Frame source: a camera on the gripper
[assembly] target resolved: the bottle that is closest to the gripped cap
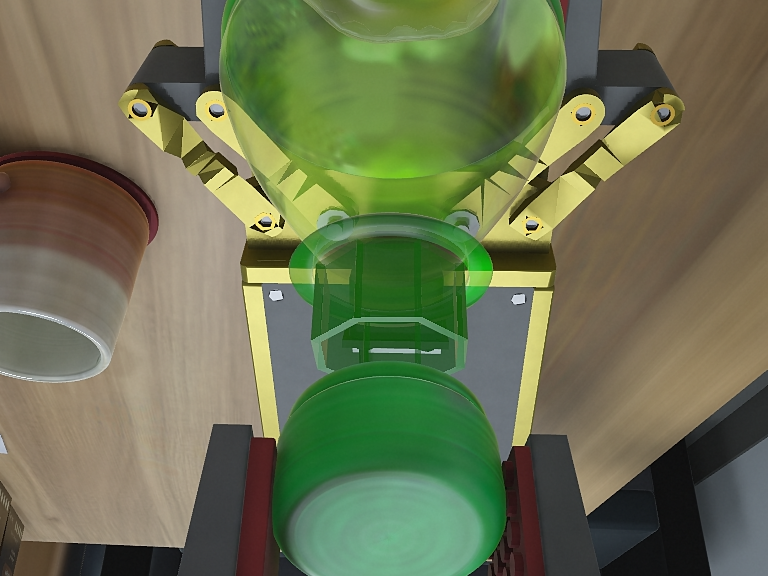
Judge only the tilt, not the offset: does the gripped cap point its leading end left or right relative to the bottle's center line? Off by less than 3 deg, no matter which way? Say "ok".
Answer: ok

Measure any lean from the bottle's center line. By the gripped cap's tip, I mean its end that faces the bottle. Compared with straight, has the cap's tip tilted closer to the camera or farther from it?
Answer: Farther from the camera.

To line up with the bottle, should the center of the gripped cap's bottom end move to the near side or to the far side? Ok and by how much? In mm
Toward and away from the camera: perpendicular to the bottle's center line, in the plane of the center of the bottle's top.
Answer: 2 mm to the far side

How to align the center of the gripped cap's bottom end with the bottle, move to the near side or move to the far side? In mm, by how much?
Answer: 2 mm to the far side

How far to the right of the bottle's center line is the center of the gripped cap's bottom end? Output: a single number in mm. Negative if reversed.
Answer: 0
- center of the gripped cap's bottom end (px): (387, 434)
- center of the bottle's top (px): (390, 354)
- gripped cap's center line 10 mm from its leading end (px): (387, 491)
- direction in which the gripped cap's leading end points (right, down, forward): [-0.01, -0.60, 0.80]
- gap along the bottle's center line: 13 mm
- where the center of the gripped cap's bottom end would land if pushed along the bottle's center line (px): (388, 348)
